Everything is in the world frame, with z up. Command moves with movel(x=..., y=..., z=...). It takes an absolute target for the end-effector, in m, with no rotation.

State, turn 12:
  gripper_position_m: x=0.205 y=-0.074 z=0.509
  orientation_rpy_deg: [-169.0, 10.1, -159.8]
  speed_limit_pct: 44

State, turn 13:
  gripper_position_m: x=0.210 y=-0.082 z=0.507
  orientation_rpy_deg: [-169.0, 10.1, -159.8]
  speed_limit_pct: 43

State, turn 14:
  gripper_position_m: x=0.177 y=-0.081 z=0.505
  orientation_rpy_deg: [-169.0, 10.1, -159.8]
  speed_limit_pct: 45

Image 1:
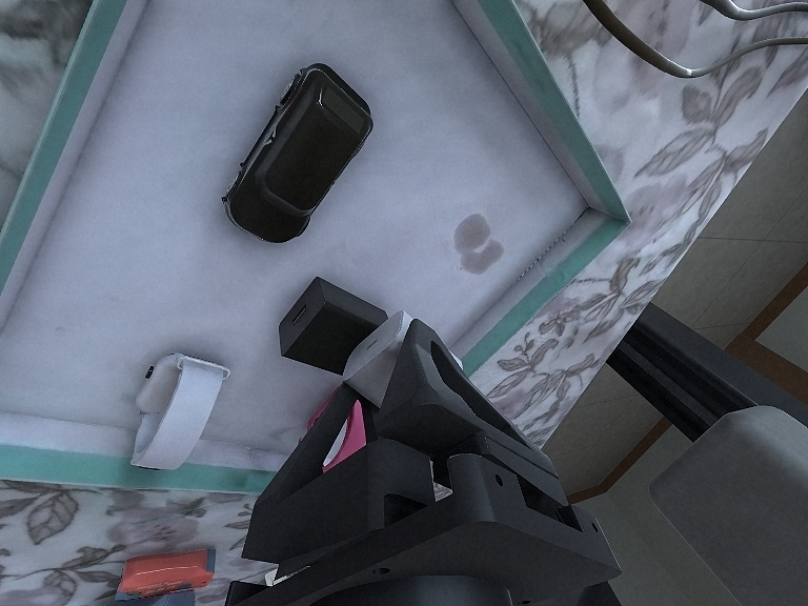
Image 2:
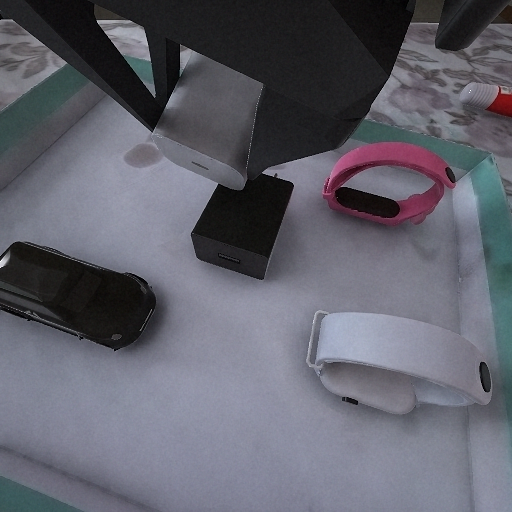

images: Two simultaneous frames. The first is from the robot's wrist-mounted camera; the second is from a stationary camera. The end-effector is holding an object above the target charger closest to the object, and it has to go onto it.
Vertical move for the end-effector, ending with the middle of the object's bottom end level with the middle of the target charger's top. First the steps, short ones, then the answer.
Now at x=0.177 y=-0.081 z=0.505
Move by x=0.000 y=0.000 z=-0.017
x: 0.177 + 0.000 = 0.177
y: -0.081 + 0.000 = -0.081
z: 0.505 - 0.017 = 0.488
Answer: movel(x=0.177, y=-0.081, z=0.488)

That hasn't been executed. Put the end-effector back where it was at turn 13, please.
movel(x=0.210, y=-0.082, z=0.507)
